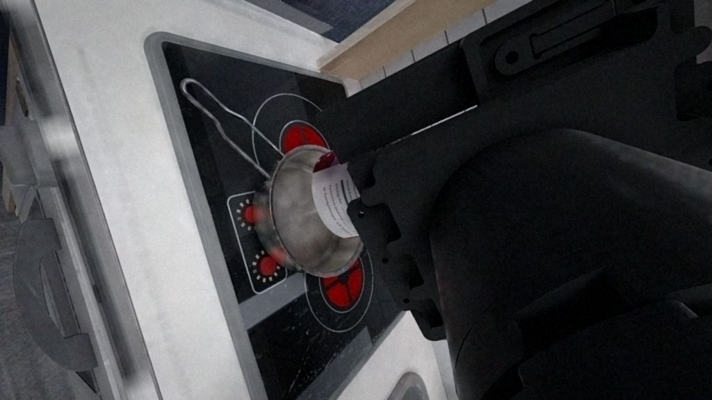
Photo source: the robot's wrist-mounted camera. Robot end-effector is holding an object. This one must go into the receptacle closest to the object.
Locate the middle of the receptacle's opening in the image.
(326, 208)
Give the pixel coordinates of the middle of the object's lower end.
(343, 194)
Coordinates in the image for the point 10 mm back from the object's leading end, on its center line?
(354, 191)
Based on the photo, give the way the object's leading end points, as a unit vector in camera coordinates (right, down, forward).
[-0.79, 0.19, 0.58]
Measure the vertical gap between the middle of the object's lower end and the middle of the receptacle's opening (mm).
15.3
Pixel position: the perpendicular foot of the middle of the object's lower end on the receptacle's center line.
(342, 204)
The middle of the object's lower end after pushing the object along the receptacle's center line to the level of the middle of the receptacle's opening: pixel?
(328, 198)
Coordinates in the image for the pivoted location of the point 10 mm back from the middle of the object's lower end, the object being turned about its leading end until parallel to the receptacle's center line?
(354, 191)
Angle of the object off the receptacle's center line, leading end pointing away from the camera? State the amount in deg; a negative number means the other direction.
-1
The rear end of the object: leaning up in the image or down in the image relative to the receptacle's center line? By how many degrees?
1 degree down
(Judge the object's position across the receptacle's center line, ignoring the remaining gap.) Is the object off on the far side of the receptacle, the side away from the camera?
Yes
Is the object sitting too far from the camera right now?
Yes
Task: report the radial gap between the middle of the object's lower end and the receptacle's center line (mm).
8.4
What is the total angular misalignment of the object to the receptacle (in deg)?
1
